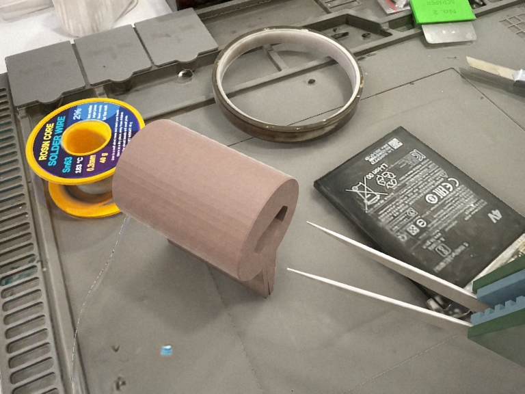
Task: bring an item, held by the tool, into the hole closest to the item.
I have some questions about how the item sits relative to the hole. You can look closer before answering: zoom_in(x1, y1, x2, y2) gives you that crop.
zoom_in(170, 114, 450, 394)
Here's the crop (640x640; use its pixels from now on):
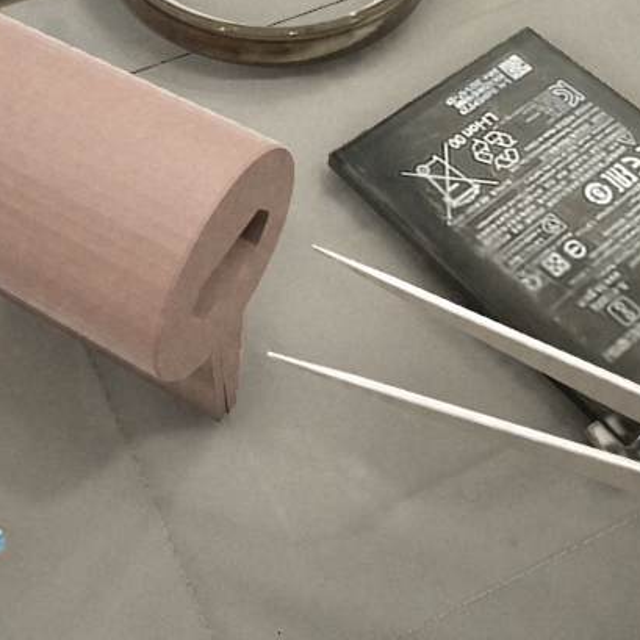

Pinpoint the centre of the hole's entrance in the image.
(230,265)

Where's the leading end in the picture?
(290,298)

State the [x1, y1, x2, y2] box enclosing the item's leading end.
[266, 244, 313, 355]

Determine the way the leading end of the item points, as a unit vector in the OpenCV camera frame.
[-0.92, -0.37, 0.15]

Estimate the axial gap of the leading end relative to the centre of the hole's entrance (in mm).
10.4

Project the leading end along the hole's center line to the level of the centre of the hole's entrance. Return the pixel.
(230,267)

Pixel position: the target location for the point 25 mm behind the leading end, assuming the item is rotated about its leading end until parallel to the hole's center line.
(446,379)

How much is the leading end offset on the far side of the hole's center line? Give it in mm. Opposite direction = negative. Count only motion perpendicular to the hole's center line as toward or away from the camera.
0.4

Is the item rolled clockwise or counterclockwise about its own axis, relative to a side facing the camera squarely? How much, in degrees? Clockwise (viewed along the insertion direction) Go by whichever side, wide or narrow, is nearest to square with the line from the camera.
24° clockwise

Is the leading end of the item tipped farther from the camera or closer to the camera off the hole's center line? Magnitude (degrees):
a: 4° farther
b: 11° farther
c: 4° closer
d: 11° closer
d

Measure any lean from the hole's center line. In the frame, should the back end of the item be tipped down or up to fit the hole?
down

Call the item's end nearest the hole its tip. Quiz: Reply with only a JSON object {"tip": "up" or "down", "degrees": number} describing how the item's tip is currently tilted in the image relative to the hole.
{"tip": "down", "degrees": 5}
